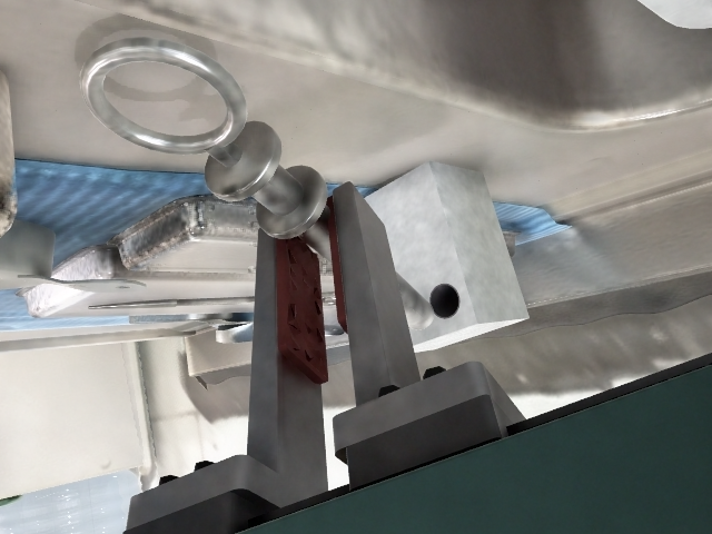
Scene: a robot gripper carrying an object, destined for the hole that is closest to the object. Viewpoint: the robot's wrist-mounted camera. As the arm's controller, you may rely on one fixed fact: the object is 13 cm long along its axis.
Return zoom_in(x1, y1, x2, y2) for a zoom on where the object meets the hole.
zoom_in(360, 240, 500, 380)
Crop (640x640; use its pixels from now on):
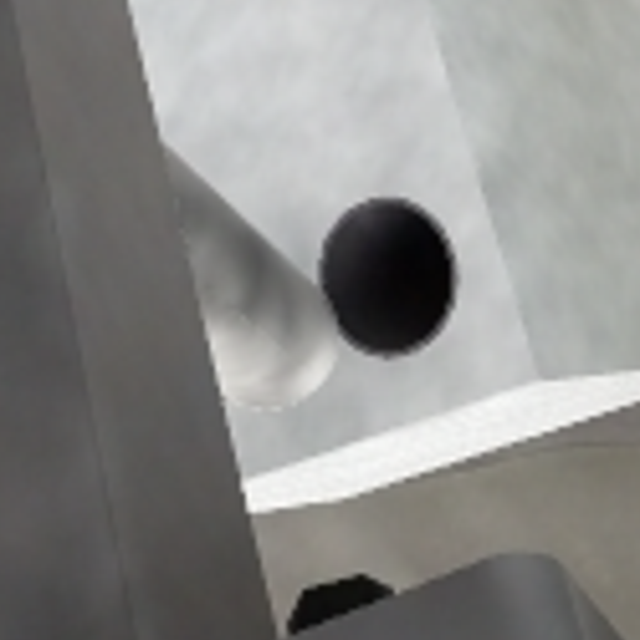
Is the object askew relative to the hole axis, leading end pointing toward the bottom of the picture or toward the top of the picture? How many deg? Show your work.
Leading end at (281, 350)
10 mm back along its center line: (221, 300)
If it were straight, that would be at (192, 357)
The difference has a component of 55.5 px toward the top of the picture
At about 14.82 px/mm, that's 55.5 / 14.82 = 3.7 mm
Its tail end leans asin(3.7 / 10) = 22° that way, so its leading end points toward the bottom of the picture
So: Down, 22°
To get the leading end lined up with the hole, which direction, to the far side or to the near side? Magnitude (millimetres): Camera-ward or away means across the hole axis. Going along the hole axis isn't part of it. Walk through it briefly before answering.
Leading end at (281, 350), hole at (387, 277)
Gap along the axis ≈ 18.6 mm
Pushed straight in, it lands at (430, 337)
Its miss has a component of 38.3 px to the near side
Scale that way ≈ 11.16 px/mm
Offset = 38.3 / 11.16 = 3.4 mm
So: Far side, 3.4 mm
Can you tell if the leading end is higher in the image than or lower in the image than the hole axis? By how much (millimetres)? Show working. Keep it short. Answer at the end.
Leading end at (281, 350), hole at (387, 277)
Gap along the axis ≈ 18.6 mm
Pushed straight in, it lands at (430, 337)
Its miss has a component of 62.7 px toward the bottom of the picture
Scale that way ≈ 13.3 px/mm
Offset = 62.7 / 13.3 = 4.7 mm
So: Lower, 4.7 mm
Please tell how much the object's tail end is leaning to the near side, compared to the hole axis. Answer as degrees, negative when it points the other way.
13
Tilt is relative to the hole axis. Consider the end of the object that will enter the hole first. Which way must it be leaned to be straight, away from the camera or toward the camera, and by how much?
Toward the camera, 13°
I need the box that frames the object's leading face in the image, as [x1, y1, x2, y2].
[215, 285, 347, 415]
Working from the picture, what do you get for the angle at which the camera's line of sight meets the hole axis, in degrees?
35°
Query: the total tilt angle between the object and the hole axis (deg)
26°
